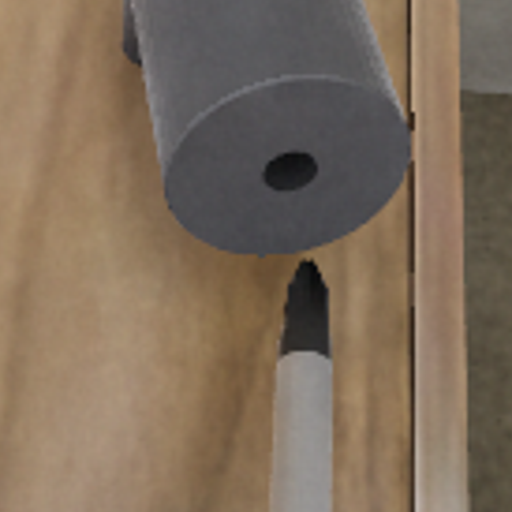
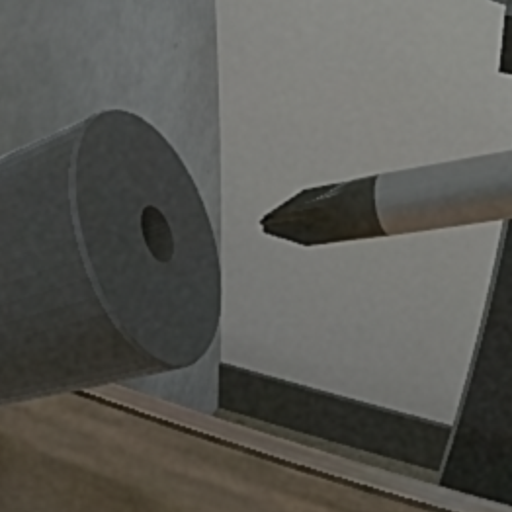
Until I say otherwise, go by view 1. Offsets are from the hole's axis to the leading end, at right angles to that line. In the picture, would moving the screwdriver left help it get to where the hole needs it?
No
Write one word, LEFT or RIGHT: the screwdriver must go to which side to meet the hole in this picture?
RIGHT
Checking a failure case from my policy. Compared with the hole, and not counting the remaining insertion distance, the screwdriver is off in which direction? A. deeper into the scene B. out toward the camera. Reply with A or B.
A
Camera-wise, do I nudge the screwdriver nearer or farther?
nearer
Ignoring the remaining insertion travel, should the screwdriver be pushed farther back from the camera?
No.
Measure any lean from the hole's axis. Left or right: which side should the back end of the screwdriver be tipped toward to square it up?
Right
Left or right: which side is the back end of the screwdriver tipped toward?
Left
